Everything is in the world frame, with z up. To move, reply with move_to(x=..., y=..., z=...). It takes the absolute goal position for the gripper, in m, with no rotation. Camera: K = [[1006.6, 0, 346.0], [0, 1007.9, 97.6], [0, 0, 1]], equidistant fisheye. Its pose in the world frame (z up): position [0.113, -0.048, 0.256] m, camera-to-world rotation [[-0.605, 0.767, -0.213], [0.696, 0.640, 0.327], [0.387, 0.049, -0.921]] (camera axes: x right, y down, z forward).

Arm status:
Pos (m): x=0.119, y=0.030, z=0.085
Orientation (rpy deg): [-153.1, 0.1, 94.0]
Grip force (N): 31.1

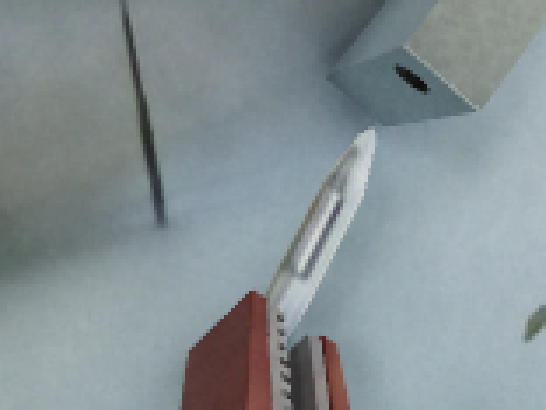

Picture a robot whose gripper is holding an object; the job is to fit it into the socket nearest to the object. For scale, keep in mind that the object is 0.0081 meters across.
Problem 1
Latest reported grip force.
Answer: 31.1 N
